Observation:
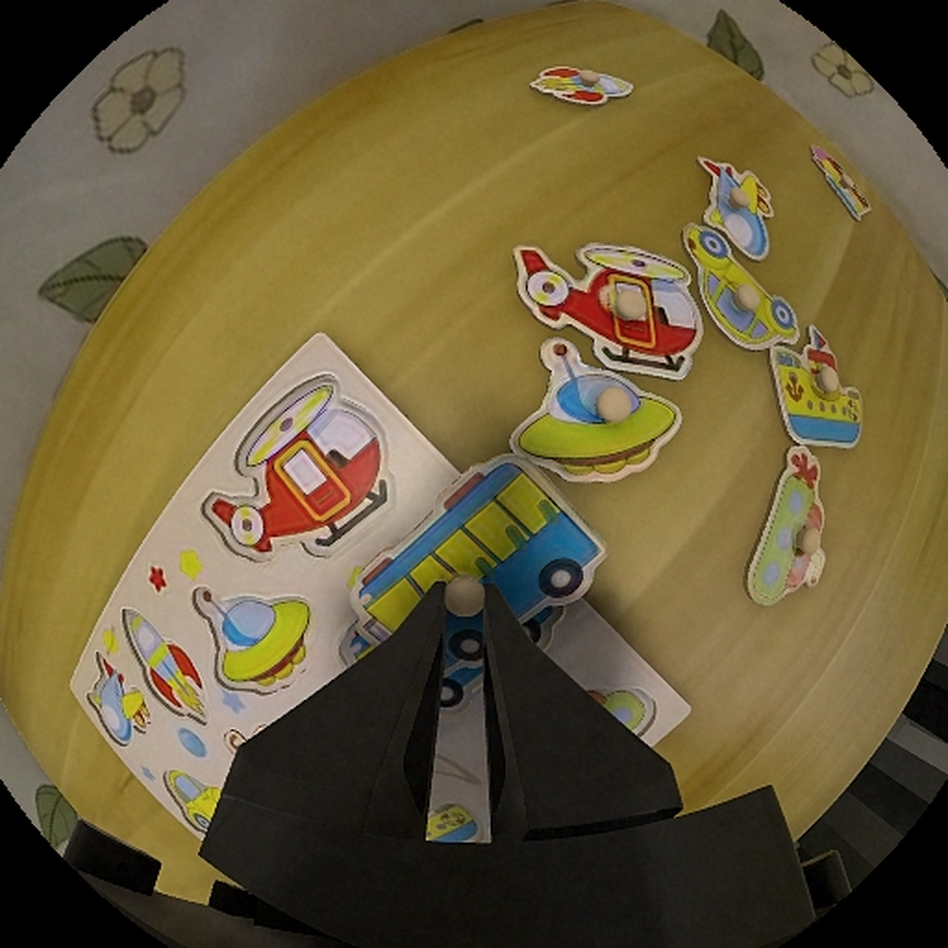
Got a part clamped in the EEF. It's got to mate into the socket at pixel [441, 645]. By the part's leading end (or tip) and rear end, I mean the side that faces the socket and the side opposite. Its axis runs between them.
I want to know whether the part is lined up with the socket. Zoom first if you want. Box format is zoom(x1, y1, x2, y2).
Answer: zoom(170, 290, 720, 840)
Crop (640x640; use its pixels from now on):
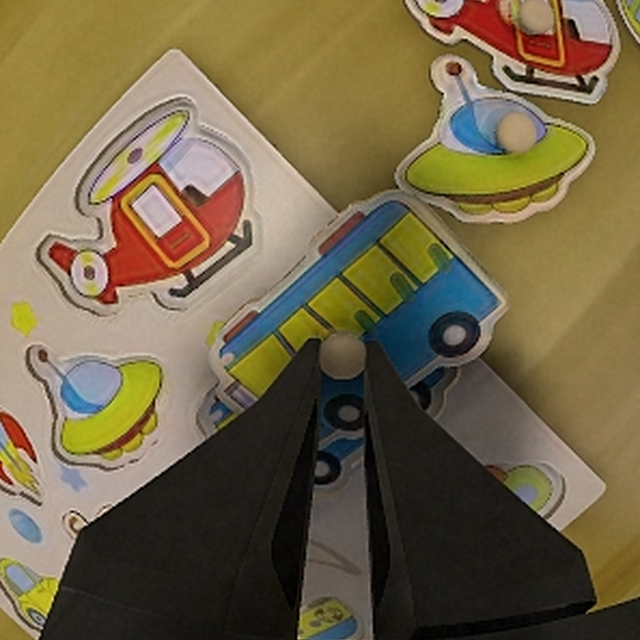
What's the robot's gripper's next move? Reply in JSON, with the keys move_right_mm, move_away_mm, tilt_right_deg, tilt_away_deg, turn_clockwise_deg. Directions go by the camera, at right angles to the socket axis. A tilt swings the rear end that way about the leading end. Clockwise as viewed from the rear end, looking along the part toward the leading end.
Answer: {"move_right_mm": -4.9, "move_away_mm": 26.2, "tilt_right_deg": -2, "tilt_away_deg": -15, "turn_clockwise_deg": 0}
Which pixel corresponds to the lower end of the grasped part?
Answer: (345, 341)
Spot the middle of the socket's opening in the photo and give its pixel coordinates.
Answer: (315, 412)
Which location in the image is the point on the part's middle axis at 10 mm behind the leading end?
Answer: (344, 361)
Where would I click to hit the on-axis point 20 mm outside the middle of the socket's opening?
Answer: (309, 442)
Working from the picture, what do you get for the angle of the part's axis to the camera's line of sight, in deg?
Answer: 30°
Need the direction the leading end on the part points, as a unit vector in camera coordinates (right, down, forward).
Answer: [0.02, -0.23, 0.97]
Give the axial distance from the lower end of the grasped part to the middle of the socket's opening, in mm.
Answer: 10.2 mm
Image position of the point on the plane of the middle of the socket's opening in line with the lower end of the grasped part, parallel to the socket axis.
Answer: (346, 332)
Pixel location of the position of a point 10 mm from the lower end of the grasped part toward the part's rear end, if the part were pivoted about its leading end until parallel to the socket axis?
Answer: (345, 351)
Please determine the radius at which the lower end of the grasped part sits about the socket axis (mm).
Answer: 26.7 mm
